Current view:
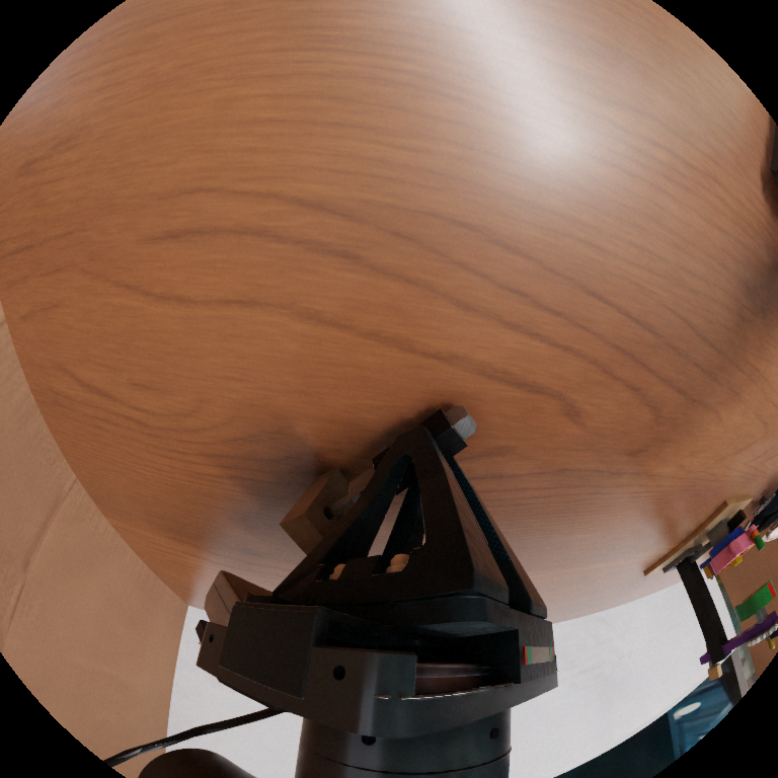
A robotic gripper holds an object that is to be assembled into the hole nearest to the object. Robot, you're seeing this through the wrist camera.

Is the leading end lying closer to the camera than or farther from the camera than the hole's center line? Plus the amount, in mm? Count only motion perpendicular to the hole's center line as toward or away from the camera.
farther, 2 mm
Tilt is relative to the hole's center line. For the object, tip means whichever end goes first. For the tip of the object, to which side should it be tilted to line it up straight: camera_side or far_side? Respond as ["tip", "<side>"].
["tip", "far_side"]
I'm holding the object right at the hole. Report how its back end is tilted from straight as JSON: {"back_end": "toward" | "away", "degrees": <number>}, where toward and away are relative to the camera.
{"back_end": "away", "degrees": 7}
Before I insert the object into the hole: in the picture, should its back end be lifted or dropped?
Dropped
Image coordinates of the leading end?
(331, 512)
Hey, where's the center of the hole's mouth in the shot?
(328, 512)
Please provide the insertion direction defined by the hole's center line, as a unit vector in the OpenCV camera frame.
[-0.80, 0.49, 0.34]
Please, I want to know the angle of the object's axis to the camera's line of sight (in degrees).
59 degrees
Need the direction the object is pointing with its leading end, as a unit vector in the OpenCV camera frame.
[-0.77, 0.61, 0.18]
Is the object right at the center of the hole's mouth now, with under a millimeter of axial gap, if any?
yes
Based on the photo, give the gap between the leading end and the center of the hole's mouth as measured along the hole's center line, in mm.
1 mm
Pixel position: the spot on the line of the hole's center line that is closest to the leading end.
(329, 512)
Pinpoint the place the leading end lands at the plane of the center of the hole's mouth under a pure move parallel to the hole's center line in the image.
(330, 512)
